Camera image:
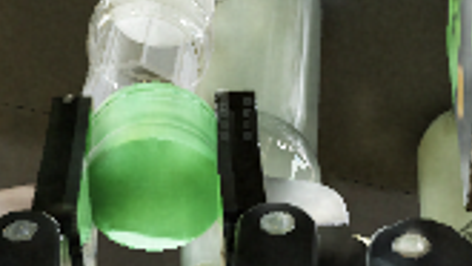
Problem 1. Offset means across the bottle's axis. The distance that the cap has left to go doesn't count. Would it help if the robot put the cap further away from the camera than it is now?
No
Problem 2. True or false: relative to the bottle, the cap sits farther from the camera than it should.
True
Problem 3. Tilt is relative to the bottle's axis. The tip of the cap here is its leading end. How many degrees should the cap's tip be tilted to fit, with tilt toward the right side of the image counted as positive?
6°
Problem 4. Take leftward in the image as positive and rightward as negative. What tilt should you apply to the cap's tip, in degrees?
-6°
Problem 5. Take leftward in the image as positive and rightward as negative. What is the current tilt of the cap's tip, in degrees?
6°
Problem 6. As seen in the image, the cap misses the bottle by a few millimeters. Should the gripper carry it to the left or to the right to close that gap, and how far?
To the left, 5 mm
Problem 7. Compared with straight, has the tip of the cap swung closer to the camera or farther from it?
farther
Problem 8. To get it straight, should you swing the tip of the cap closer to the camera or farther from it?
closer
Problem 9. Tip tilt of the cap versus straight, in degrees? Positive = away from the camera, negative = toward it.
+9°
